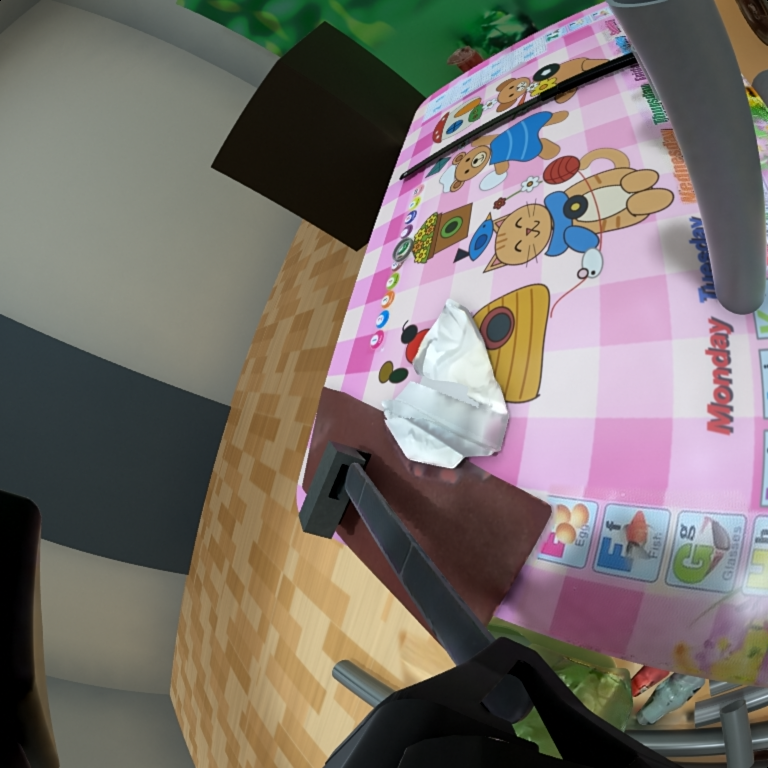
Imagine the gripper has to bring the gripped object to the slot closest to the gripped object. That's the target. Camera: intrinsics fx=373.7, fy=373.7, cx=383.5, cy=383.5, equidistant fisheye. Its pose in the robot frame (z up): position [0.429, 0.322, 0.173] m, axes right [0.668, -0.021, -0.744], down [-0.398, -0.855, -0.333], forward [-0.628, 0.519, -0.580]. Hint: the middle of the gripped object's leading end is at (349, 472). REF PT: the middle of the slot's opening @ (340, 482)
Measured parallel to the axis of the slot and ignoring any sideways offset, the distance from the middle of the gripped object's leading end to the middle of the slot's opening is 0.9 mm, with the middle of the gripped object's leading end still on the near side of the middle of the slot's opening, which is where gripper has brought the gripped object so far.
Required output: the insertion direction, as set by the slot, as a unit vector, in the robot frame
[-0.76, 0.59, -0.26]
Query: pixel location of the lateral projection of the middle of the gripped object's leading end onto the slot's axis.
(341, 482)
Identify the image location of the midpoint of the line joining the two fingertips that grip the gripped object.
(498, 668)
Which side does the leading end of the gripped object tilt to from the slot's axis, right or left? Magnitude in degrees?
left, 1 deg
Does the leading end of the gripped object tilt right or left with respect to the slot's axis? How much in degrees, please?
left, 1 deg
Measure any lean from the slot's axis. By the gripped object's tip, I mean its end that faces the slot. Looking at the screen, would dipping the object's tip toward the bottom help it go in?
Yes
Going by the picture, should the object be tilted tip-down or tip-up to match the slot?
tip-down
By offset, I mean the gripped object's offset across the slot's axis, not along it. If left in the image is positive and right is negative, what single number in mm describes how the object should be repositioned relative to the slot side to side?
+5.8 mm
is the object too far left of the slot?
no
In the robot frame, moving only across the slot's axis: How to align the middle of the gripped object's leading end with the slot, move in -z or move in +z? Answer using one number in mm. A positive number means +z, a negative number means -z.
2.4
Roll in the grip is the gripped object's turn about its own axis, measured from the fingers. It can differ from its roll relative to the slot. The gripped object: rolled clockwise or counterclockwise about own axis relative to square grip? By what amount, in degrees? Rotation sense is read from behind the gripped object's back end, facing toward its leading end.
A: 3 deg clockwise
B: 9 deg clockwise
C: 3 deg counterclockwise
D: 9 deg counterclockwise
D
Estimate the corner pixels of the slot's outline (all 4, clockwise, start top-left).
(342, 463), (354, 467), (339, 500), (327, 497)
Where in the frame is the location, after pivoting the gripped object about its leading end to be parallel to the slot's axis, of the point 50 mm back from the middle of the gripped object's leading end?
(372, 503)
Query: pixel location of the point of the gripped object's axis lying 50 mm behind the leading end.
(374, 510)
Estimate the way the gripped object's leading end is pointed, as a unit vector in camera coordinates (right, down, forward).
[-0.34, -0.20, 0.92]
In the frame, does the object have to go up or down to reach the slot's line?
It has to go down in the frame.
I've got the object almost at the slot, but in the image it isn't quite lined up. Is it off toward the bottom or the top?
top
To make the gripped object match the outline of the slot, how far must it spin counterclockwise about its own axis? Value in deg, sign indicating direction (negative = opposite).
-7
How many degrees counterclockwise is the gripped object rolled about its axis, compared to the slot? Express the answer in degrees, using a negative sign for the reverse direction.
7
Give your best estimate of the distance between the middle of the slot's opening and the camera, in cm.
24.7 cm
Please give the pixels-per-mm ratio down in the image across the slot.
1.4
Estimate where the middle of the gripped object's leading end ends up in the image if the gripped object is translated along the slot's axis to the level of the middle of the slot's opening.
(349, 472)
